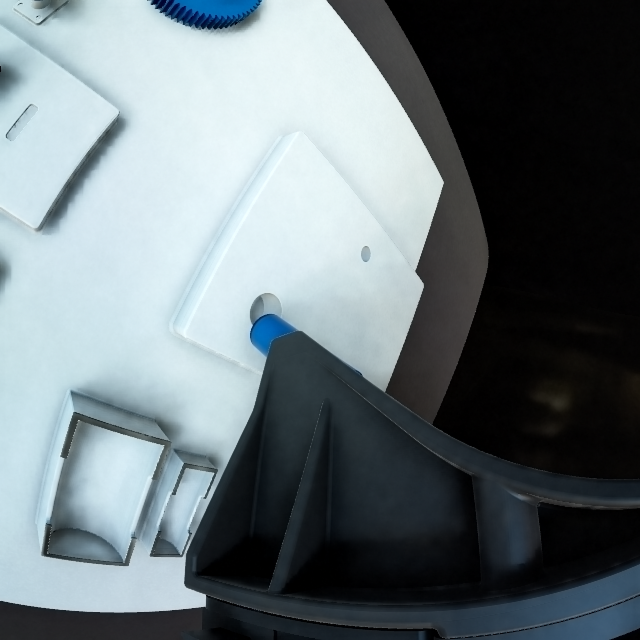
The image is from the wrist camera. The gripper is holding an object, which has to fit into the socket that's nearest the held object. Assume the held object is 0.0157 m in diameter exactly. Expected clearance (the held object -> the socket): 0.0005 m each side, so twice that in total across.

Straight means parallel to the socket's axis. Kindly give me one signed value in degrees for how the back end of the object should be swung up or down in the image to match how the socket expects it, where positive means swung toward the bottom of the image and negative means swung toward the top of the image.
-13°
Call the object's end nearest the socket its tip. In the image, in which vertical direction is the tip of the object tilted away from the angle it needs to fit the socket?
Up
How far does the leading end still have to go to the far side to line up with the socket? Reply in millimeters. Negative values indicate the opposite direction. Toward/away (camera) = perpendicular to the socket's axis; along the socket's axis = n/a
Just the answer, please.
+3.0
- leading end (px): [266, 331]
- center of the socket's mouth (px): [266, 312]
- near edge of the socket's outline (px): [251, 308]
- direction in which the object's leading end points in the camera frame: [-0.59, -0.35, 0.72]
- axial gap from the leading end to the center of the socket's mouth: 7.6 mm
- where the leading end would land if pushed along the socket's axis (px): [256, 328]
